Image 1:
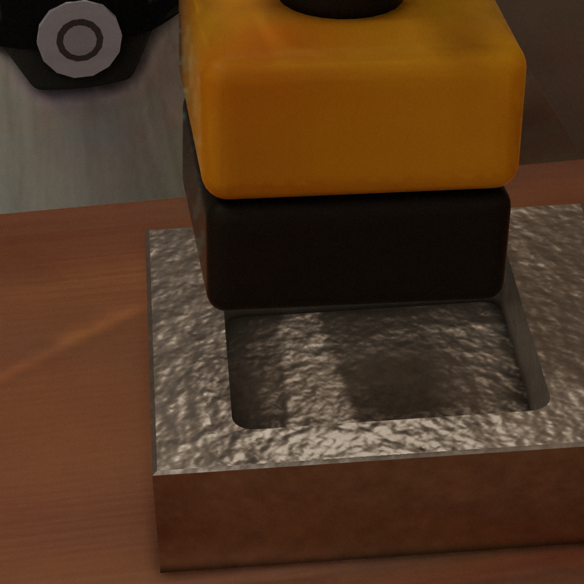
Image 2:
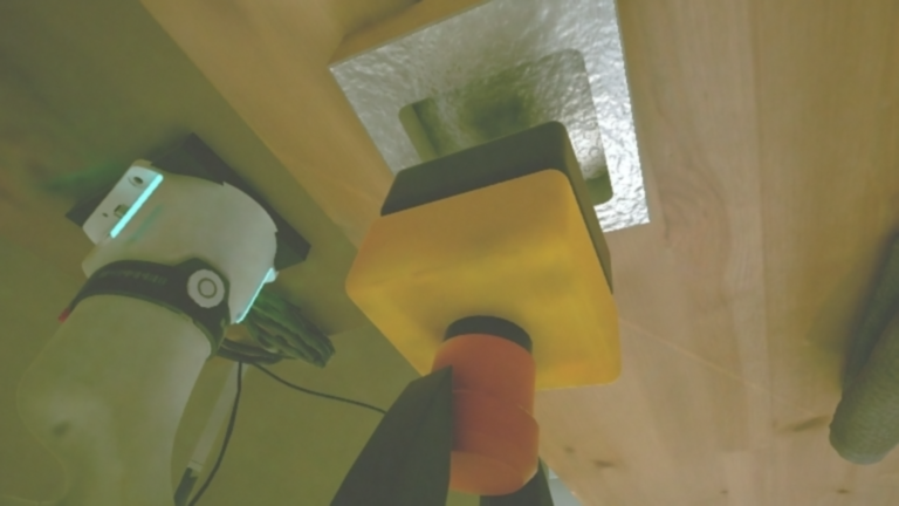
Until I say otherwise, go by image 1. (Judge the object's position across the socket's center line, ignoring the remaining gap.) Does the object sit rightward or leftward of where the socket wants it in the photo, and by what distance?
Leftward, 10 mm
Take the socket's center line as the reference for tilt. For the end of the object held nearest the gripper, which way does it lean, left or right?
right
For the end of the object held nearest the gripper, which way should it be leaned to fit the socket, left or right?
left
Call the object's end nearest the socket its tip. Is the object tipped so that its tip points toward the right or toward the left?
Its tip points toward the left.
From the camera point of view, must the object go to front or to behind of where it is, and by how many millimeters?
To front, 4 mm
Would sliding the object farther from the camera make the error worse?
Yes
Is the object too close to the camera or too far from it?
Too far
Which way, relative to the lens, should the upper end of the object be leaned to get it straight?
Toward the lens
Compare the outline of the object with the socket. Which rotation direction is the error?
Counterclockwise
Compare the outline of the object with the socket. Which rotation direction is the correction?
Clockwise
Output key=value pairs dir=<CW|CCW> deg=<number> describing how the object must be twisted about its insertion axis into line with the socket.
dir=CW deg=4
